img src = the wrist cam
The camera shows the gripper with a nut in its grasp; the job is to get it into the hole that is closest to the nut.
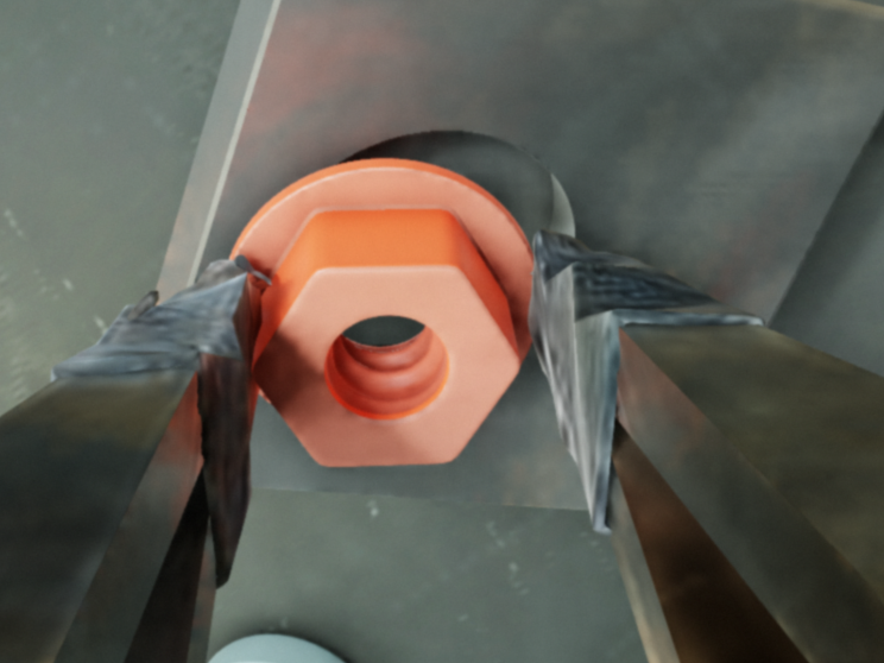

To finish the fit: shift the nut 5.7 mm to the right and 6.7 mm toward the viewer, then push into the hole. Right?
Not yet. That move goes the wrong way. Tilt the nut's rear end 7 degrees to the right and 9 degrees away from the viewer, pivoting on its leading end. Shift the nut 5.7 mm to the right and 6.7 mm away from the viewer. Then slide it straight in.
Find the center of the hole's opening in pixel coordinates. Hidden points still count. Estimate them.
(423, 266)
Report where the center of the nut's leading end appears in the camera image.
(381, 296)
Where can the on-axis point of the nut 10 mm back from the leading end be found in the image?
(385, 349)
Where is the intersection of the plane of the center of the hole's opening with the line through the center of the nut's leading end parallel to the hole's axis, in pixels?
(362, 240)
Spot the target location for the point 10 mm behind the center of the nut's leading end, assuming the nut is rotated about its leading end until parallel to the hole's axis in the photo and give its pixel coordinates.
(401, 357)
